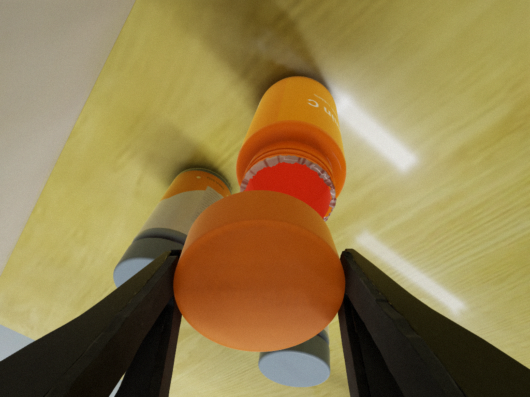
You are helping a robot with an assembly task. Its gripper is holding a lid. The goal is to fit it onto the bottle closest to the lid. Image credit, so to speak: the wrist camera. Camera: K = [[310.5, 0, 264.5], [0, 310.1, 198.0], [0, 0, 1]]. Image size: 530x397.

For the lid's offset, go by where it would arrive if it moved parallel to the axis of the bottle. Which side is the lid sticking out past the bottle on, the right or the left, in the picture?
left
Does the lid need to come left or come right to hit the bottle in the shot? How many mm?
Right, 6.9 mm
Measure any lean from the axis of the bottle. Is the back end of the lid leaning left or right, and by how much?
Right, 7°
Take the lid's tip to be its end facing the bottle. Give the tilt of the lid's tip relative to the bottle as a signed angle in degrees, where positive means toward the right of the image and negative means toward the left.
-7°
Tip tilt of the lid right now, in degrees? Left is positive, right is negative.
+7°
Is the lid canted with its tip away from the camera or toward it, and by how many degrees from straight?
Tip away from the camera, 10°
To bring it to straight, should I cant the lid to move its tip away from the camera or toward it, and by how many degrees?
Tip toward the camera, 10°
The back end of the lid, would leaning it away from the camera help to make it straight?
Yes
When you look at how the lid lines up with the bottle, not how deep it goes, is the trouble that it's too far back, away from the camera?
Yes
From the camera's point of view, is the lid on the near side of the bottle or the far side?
The far side.
